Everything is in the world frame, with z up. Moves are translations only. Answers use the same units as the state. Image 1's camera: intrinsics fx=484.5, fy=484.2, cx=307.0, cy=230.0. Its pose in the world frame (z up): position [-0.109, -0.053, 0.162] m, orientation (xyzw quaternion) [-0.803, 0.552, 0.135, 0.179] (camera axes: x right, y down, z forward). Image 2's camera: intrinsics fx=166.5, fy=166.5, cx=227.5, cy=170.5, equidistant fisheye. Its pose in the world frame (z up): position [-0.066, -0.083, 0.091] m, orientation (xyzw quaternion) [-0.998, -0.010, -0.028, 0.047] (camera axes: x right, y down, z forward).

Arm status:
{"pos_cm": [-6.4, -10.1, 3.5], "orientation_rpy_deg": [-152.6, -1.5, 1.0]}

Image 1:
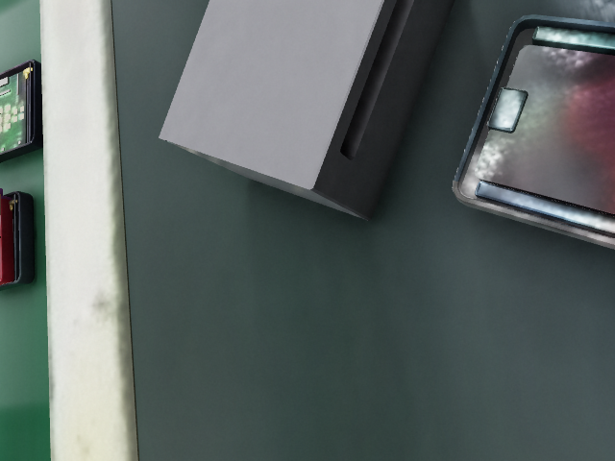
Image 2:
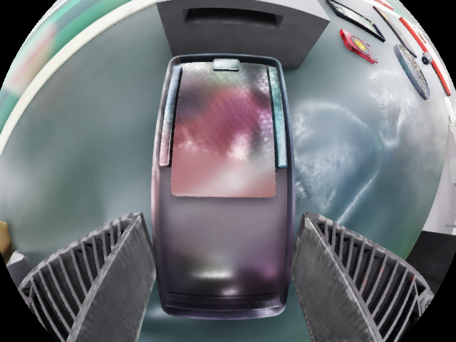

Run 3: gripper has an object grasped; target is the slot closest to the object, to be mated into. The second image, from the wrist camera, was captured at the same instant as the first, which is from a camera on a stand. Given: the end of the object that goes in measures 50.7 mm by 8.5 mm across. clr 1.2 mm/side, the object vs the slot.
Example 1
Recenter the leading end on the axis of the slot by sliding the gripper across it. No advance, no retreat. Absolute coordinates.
[-6.1, -10.1, 4.2]
